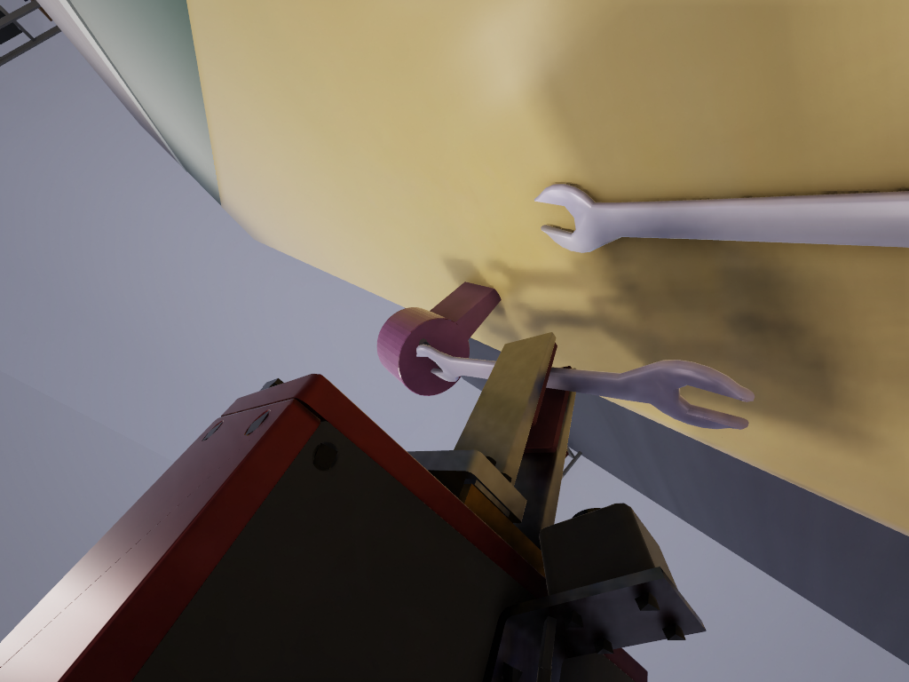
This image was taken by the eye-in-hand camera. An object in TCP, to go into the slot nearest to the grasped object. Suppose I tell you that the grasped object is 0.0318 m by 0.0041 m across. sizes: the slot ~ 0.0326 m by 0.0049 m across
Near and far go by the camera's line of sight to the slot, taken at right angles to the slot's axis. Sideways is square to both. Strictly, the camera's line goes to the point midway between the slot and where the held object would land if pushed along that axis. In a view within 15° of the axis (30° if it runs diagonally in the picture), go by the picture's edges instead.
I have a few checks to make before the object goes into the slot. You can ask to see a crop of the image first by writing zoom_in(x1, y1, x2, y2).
zoom_in(340, 270, 510, 440)
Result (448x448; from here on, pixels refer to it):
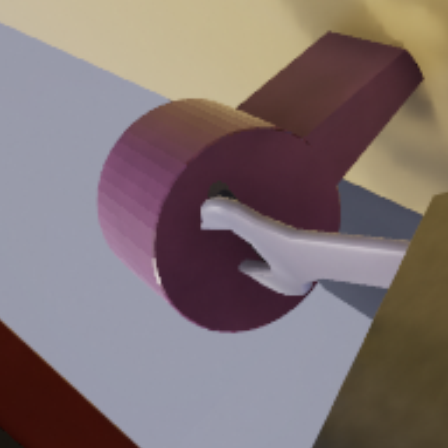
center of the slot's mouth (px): (252, 232)
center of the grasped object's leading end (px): (222, 243)
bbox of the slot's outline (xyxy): [216, 189, 285, 273]
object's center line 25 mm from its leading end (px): (277, 250)
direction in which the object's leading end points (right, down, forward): [-0.57, -0.02, 0.82]
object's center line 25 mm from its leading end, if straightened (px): (271, 277)
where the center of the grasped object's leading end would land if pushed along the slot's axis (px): (195, 225)

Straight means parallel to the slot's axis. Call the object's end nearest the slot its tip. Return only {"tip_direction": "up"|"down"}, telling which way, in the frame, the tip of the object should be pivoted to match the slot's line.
{"tip_direction": "up"}

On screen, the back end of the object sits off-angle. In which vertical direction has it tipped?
Up

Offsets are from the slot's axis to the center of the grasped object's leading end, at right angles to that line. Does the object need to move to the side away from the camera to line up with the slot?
Yes

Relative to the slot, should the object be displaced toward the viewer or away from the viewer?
Away from the viewer

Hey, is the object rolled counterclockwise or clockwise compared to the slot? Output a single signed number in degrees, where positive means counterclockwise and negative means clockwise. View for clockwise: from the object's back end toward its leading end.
-1
